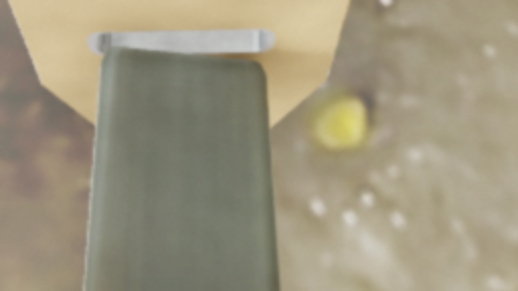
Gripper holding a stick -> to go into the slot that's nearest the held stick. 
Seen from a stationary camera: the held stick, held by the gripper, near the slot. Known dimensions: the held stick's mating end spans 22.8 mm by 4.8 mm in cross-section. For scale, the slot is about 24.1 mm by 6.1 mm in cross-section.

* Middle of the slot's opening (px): [181, 42]
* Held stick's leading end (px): [184, 59]
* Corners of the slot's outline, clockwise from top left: [92, 33], [269, 29], [266, 51], [97, 54]
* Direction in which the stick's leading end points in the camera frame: [0.02, -0.83, 0.56]
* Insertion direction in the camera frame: [0.01, -0.83, 0.56]
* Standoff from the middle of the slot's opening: 2.7 mm
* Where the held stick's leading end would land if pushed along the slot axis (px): [183, 42]
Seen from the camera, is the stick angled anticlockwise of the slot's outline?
No
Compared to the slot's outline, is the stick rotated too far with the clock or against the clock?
with
